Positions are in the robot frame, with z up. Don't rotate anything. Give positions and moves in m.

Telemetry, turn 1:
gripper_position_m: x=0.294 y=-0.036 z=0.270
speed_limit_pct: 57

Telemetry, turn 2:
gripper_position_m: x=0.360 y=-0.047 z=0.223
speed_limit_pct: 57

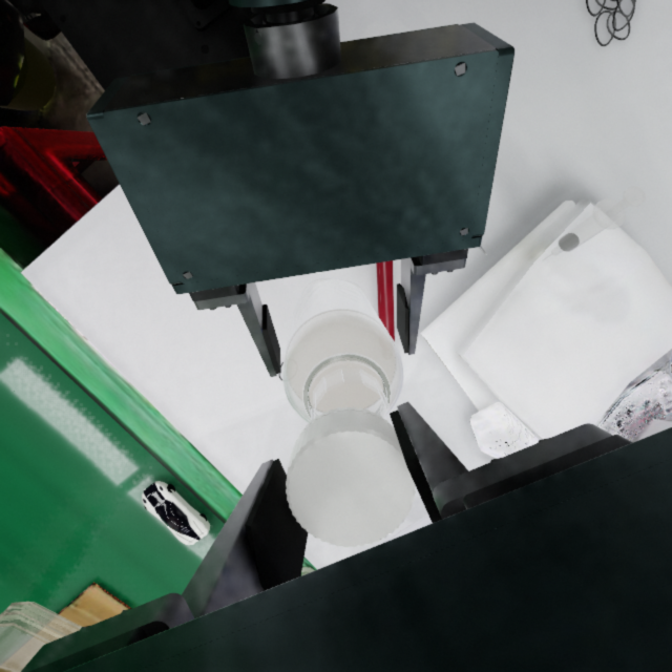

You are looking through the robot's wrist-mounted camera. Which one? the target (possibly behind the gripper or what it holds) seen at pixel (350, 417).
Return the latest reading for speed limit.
57%
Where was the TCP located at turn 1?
x=0.294 y=-0.036 z=0.270
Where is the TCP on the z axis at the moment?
0.223
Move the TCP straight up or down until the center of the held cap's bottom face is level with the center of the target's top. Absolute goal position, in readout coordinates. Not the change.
x=0.360 y=-0.047 z=0.189
